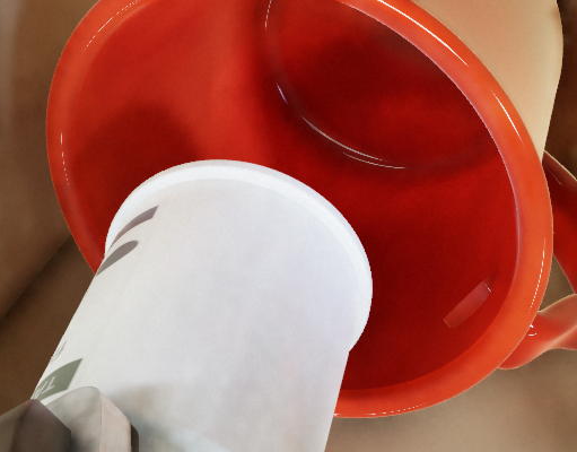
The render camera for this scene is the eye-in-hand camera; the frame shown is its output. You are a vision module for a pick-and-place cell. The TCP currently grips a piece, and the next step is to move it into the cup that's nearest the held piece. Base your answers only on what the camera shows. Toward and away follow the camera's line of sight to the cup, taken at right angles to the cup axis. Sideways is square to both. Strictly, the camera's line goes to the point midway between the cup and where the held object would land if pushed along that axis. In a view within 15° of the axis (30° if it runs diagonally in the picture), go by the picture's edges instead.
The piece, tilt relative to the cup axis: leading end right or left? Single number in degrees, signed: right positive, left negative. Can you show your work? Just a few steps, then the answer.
Leading end at [238, 272]
30 mm back along its center line: [190, 397]
If it were straight, that would be at [152, 391]
The difference has a component of 33.6 px right
At about 6.98 px/mm, that's 33.6 / 6.98 = 4.8 mm
Its rear end leans asin(4.8 / 30) = 9° that way, so its leading end points left
Answer: -9

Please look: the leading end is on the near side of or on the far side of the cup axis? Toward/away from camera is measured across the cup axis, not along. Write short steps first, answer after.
Leading end at [238, 272], cup at [266, 220]
Gap along the axis ≈ 5.9 mm
Pushed straight in, it lands at [251, 253]
Its miss has a component of 35.1 px to the far side
Scale that way ≈ 4.3 px/mm
Offset = 35.1 / 4.3 = 8.2 mm
Answer: far side

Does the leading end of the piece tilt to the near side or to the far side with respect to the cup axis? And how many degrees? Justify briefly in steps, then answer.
Leading end at [238, 272]
30 mm back along its center line: [190, 397]
If it were straight, that would be at [152, 391]
The difference has a component of 14.9 px to the near side
At about 4.16 px/mm, that's 14.9 / 4.16 = 3.6 mm
Its rear end leans asin(3.6 / 30) = 7° that way, so its leading end points to the far side
Answer: far side, 7 deg

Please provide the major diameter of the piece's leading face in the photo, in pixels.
268 px

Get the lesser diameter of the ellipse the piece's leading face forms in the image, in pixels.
208 px

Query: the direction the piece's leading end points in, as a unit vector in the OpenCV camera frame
[0.25, -0.54, 0.80]
